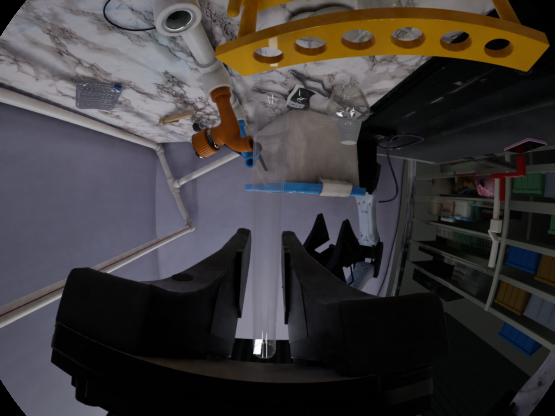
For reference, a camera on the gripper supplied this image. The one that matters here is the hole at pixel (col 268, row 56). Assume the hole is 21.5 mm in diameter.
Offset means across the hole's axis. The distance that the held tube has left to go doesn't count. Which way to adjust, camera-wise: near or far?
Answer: Far.
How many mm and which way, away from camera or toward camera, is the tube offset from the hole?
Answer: 12.7 mm toward the camera.
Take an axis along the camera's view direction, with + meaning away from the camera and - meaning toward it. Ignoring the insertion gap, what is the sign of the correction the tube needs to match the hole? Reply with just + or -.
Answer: +
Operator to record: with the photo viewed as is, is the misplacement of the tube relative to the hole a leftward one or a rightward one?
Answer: Rightward
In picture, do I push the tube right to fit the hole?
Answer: No
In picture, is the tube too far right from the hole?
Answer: Yes
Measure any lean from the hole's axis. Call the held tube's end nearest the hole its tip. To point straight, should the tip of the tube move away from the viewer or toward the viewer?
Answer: away
